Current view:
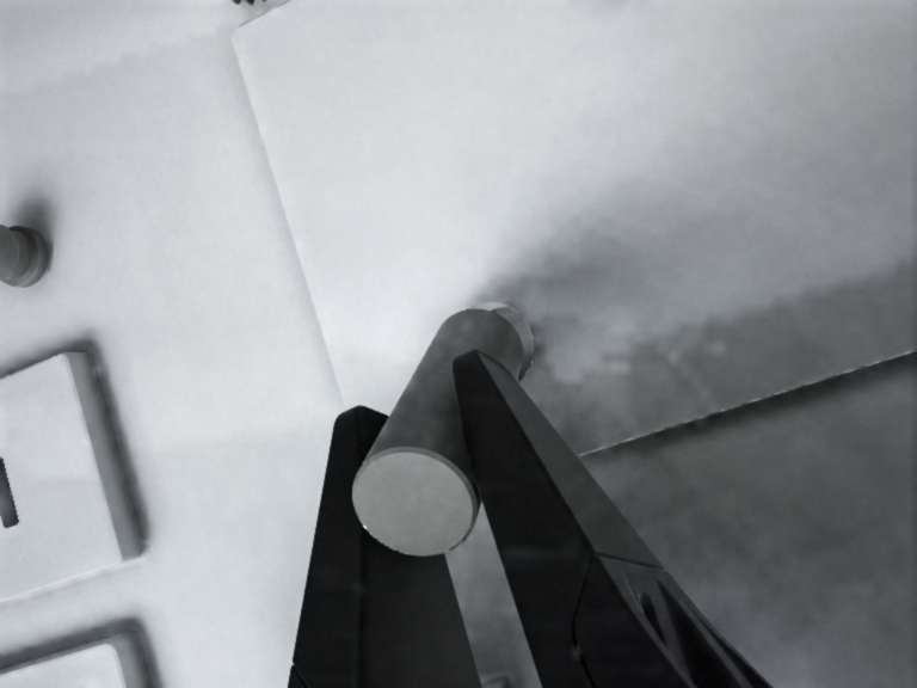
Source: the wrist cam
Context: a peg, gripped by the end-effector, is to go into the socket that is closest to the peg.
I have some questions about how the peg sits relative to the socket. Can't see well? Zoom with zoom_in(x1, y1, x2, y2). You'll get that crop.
zoom_in(260, 150, 650, 540)
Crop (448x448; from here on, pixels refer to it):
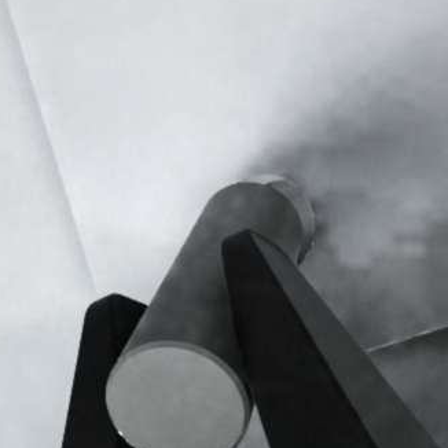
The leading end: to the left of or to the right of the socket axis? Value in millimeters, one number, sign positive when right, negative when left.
0
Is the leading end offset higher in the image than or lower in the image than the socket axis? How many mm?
lower, 1 mm
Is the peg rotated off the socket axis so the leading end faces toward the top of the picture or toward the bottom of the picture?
up
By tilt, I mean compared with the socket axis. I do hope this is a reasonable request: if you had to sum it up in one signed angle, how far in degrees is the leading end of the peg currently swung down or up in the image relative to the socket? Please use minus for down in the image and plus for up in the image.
+24°
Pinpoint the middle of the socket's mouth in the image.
(263,226)
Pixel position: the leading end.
(251,229)
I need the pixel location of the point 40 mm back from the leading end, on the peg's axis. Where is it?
(195,362)
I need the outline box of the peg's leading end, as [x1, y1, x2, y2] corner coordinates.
[200, 181, 302, 276]
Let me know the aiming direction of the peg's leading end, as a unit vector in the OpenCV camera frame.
[0.19, -0.38, 0.90]
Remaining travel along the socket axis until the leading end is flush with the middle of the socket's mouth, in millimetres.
Unclear from nearly end-on: probably 2 to 19 mm. A side view would settle it.
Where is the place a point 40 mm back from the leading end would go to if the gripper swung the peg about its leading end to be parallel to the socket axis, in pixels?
(160,225)
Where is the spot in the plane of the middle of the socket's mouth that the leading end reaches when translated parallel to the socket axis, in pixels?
(263,230)
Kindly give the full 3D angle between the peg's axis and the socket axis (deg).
24°
